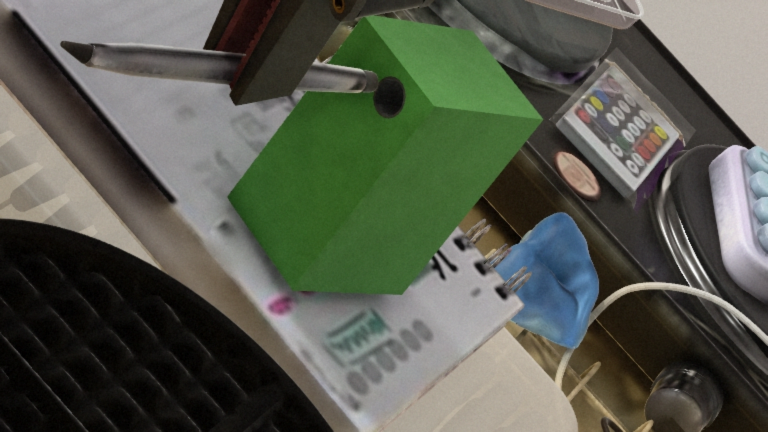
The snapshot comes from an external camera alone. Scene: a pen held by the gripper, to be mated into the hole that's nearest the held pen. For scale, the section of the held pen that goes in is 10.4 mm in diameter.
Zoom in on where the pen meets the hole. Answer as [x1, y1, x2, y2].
[270, 0, 430, 160]
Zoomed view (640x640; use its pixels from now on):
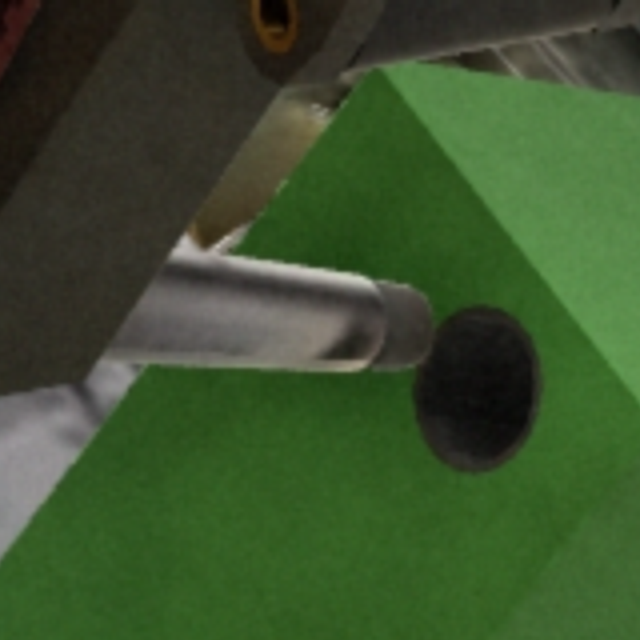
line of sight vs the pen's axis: 41 degrees
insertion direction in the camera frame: [0.64, 0.05, 0.76]
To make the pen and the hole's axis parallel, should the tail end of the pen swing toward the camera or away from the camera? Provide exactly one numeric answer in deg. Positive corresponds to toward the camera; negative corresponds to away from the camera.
0
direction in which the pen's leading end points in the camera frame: [0.65, 0.03, 0.76]
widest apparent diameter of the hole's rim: 147 px
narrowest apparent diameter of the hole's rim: 112 px
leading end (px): (407, 328)
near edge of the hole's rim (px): (534, 396)
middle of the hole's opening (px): (477, 389)
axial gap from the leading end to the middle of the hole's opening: 0.0078 m
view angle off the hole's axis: 40 degrees
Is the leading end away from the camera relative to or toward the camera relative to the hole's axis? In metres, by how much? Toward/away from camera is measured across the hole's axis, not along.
away, 0.0022 m
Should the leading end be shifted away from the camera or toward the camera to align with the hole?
toward
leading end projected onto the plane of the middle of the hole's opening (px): (465, 335)
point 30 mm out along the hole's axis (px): (250, 361)
